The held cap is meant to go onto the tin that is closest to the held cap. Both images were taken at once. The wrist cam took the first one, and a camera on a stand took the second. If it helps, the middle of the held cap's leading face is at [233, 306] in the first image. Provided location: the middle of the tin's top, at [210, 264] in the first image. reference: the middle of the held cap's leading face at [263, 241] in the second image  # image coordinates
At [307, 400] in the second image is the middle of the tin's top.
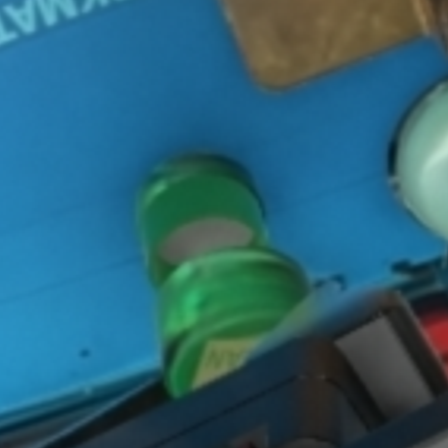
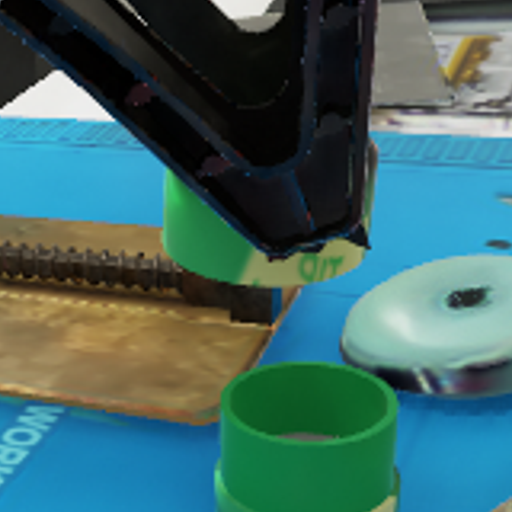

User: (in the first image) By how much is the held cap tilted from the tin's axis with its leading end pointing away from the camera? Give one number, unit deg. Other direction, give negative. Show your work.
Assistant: If it were straight, the held cap would be seen about 41° from end-on
It's seen about 45° from end-on
Its tail end leans 45 - 41 = 4° further from the camera, so its leading end points nearer to the camera
So: -4
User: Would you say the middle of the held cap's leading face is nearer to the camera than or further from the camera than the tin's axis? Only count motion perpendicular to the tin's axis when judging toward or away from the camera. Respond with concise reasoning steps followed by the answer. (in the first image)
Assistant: The first image: leading end at [233, 306], tin at [210, 264]
The second image: leading end at [263, 241], tin at [307, 400]
Let g be the gap along the axis, d the offset away from the first image's camera, and s the offset to the right in the first image
s ≈ 2.8 mm
In the first image it looks 8.6 mm out along the axis: 0.63 g + 0.78 d - 0.01 s = 8.6
In the second image it looks 24.0 mm out along the axis: 0.86 g - 0.2 d + 0.46 s = 24.0
Solving: g = 24.4 mm, d = -8.6 mm
So: nearer
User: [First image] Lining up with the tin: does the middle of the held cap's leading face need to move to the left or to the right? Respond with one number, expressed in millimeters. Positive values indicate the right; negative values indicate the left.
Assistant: -2.8
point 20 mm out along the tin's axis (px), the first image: [223, 327]
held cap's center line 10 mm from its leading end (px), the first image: [242, 345]
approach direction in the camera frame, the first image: [-0.07, -0.47, 0.88]
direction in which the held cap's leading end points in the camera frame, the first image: [-0.09, -0.53, 0.84]
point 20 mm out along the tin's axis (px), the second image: [309, 284]
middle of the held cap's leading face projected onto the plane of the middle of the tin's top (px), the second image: [262, 381]
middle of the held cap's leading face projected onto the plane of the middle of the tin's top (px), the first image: [216, 229]
